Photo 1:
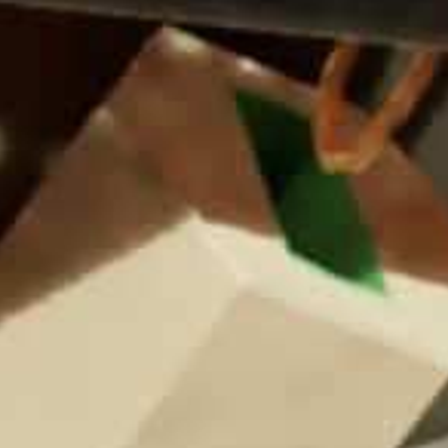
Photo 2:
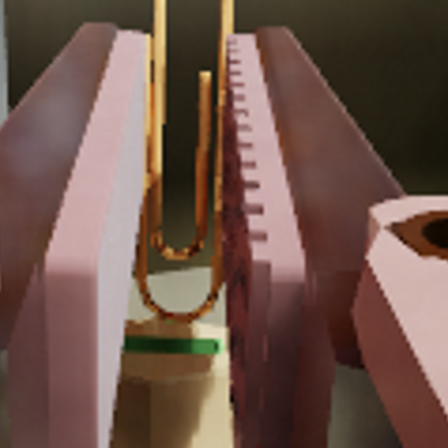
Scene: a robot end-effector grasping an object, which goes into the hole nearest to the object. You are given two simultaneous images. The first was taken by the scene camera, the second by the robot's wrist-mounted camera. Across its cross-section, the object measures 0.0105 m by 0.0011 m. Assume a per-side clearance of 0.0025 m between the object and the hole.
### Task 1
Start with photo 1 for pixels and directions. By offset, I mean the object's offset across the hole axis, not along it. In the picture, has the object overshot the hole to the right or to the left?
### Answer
It has overshot to the left.
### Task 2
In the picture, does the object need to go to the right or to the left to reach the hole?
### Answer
It needs to go to the right.
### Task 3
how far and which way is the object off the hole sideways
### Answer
1 mm left
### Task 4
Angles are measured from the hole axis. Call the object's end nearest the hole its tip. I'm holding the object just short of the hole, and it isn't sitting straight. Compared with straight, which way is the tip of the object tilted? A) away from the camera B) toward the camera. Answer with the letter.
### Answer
A
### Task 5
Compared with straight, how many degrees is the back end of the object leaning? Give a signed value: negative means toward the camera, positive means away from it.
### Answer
-2°
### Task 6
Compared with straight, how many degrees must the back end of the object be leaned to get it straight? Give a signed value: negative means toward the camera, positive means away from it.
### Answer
+2°
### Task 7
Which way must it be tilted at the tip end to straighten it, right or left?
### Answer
left
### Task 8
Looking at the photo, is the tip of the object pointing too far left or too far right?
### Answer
It's pointing too far right.
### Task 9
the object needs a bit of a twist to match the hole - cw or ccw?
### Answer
ccw
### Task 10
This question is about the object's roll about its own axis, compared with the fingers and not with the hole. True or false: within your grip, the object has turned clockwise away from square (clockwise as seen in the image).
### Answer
True
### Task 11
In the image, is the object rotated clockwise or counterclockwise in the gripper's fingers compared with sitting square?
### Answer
clockwise
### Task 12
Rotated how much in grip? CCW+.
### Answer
-5°
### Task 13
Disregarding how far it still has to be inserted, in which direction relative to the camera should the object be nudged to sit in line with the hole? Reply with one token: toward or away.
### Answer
away
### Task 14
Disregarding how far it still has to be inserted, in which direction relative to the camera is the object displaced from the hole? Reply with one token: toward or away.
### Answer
toward
